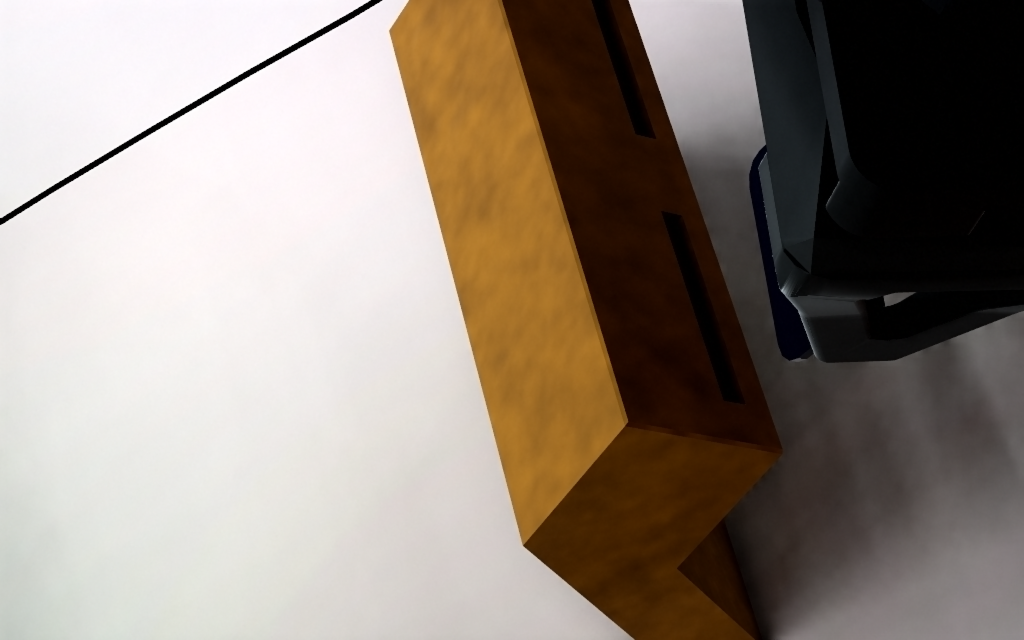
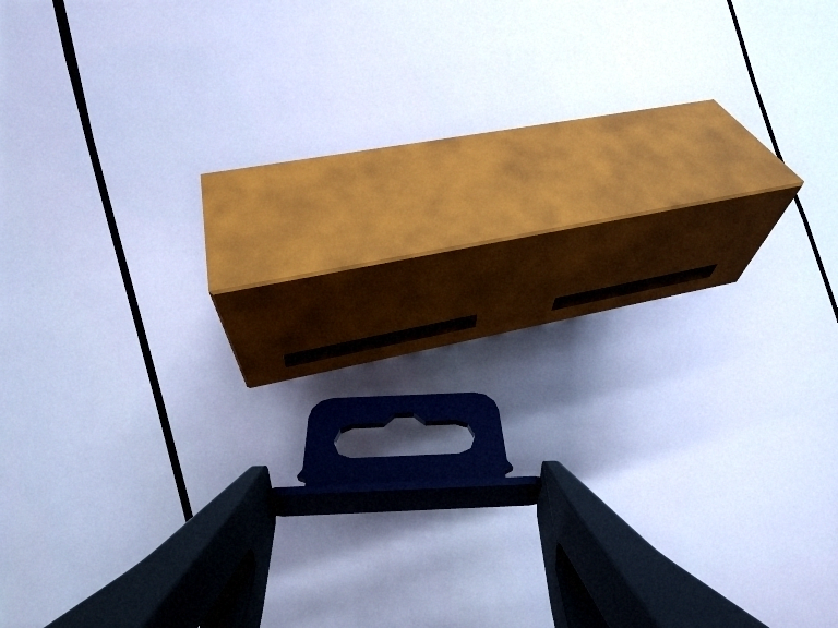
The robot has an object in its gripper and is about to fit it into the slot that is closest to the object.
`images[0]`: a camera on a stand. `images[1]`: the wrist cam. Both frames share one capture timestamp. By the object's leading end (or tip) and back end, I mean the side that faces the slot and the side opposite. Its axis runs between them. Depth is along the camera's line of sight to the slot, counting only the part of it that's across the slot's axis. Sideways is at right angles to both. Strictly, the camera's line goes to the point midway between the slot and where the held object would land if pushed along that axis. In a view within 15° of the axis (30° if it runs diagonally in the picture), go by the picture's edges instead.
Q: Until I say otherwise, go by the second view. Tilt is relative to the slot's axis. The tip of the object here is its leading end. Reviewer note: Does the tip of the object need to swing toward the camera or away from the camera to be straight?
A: The tip needs to swing 7° toward the camera.

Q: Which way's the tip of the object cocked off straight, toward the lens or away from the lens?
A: Away

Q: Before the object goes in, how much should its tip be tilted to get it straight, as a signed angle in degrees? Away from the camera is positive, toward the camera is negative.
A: -7°

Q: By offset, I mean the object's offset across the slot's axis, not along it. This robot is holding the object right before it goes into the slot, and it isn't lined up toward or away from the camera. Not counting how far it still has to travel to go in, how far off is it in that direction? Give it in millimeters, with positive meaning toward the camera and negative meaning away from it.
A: -7.7 mm

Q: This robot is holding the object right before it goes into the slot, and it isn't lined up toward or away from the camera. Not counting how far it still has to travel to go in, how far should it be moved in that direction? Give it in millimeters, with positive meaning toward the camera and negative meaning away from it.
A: +7.7 mm

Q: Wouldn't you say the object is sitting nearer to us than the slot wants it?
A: No

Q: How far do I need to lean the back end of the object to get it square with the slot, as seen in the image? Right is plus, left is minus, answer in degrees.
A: 13°

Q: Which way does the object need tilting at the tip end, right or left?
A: Left
